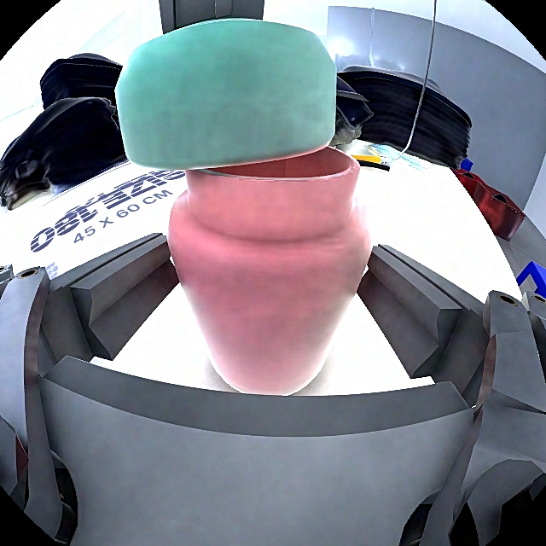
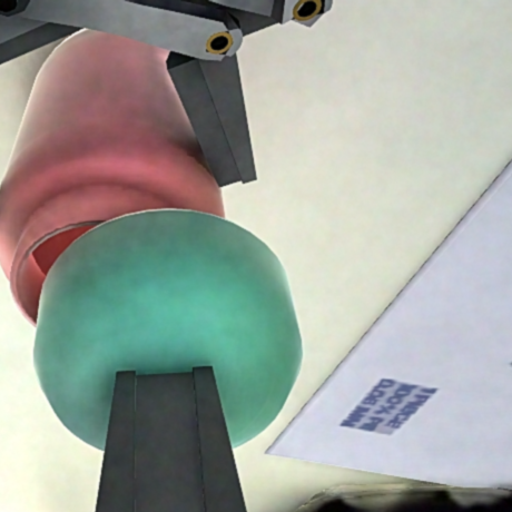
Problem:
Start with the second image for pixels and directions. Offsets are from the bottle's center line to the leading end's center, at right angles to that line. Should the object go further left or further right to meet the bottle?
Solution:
left

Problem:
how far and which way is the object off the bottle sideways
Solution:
18 mm right

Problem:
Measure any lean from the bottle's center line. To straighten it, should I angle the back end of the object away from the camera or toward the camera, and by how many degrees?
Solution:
Away from the camera, 3.9 degrees

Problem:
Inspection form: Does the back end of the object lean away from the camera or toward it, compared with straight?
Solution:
The back end leans 3.9° toward the camera.

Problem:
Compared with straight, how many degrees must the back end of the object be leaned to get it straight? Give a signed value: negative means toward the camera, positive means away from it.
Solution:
+3.9°

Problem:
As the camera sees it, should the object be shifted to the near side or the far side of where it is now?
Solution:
the near side
